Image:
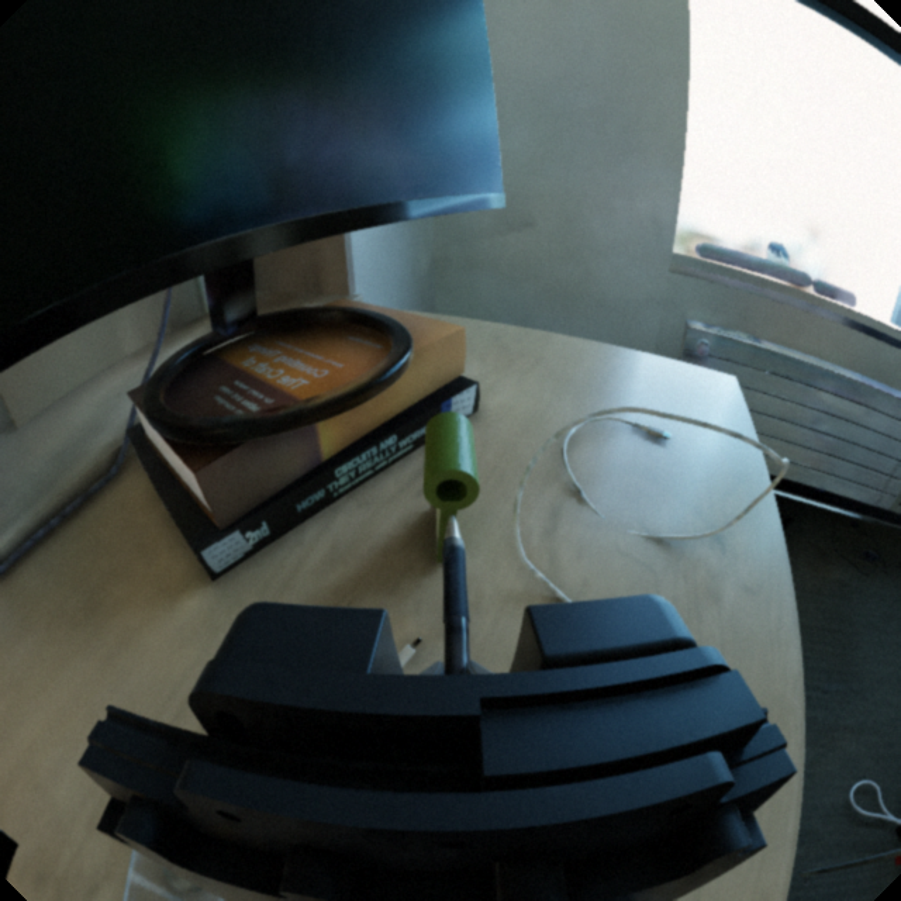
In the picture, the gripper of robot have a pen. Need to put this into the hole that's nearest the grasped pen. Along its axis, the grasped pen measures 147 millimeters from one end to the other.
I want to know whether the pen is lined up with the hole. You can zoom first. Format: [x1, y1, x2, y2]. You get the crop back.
[370, 460, 520, 610]
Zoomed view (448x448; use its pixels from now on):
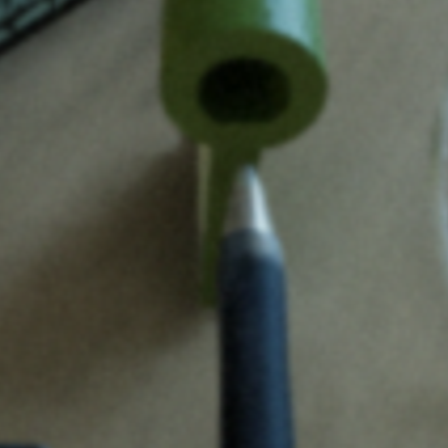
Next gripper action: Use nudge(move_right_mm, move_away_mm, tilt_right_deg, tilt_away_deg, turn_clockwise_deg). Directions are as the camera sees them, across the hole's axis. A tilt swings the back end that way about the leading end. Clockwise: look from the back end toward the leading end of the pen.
nudge(0.2, -9.9, 1, -2, 0)
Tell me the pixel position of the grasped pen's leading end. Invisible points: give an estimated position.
[246, 170]
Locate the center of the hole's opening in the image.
[244, 93]
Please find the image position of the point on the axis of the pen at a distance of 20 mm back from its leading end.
[247, 266]
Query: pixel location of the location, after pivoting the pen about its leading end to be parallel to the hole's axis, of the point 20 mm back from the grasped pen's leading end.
[249, 264]
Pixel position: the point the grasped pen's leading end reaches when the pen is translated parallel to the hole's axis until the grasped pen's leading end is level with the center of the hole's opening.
[244, 137]
